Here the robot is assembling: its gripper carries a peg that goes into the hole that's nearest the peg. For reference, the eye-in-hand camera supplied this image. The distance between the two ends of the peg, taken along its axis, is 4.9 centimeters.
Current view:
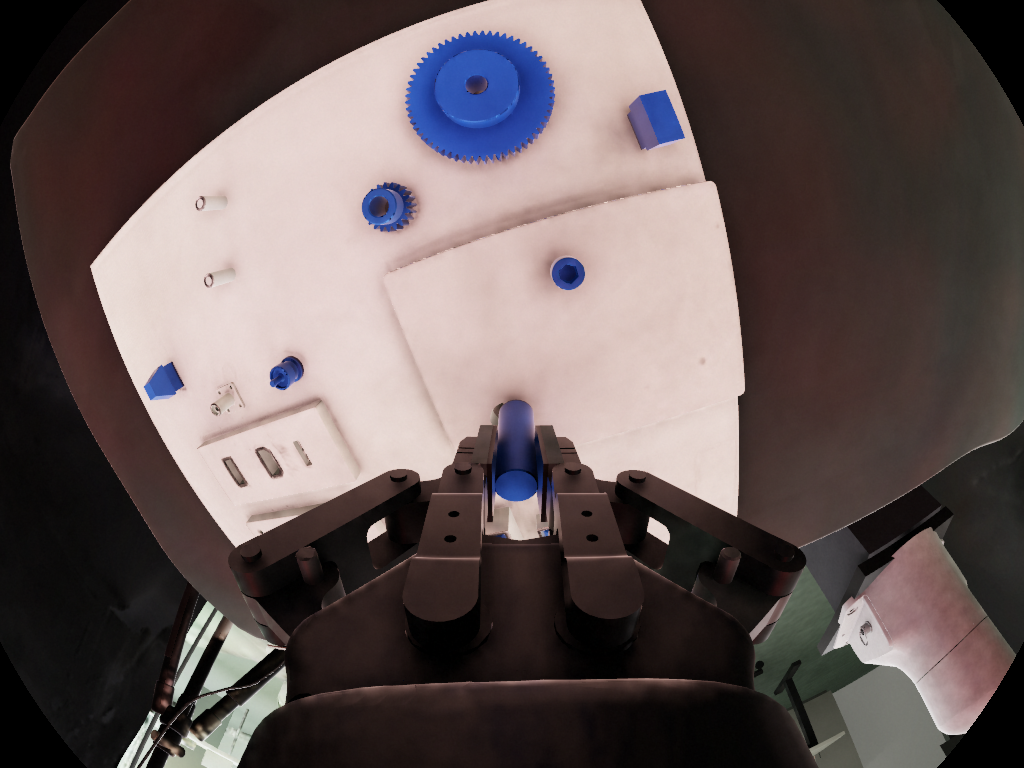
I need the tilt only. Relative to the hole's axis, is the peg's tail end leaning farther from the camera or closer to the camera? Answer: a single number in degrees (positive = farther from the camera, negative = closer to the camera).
4

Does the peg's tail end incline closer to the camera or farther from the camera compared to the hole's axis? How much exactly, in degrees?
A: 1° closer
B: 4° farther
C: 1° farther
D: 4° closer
B

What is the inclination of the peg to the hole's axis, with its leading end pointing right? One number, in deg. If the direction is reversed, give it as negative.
-1

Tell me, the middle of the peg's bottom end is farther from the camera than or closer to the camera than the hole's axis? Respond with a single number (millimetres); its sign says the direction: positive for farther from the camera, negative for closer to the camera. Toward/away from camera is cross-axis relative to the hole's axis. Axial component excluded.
-3.7

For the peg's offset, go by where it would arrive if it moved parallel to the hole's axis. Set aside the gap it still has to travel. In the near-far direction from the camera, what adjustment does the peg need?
Move it farther from the camera.
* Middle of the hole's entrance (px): (508, 418)
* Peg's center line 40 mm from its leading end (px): (516, 470)
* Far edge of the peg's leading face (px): (515, 428)
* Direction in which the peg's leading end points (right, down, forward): [0.01, -0.46, 0.89]
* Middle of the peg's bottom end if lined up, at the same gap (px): (508, 420)
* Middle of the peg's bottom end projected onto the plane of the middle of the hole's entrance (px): (516, 411)
